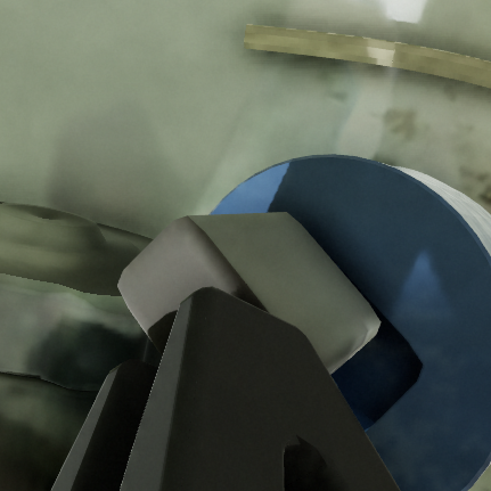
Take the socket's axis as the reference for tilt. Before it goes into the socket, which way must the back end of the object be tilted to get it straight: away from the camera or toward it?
The back end must be tilted 4° away from the camera.

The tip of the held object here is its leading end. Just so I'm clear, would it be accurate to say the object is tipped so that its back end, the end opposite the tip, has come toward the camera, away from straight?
Yes

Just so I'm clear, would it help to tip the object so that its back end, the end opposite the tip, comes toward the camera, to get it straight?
No

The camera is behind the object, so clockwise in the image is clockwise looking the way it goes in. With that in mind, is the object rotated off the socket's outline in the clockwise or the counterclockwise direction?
It's rotated off in the clockwise direction.

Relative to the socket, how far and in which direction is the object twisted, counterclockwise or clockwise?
It's twisted 3° clockwise.

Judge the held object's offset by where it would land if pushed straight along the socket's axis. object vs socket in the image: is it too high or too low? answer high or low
high

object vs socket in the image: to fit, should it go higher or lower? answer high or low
low

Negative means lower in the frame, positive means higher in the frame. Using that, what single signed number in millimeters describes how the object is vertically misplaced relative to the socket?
+6.4 mm

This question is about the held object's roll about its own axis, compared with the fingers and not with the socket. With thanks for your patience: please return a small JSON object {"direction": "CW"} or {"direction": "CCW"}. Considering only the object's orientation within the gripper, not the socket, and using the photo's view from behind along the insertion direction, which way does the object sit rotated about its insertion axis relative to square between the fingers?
{"direction": "CCW"}

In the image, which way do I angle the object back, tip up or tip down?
Tip down

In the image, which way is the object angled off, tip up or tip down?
Tip up

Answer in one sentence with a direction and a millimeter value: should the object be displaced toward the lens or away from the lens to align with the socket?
It should be displaced 0.7 mm toward the lens.
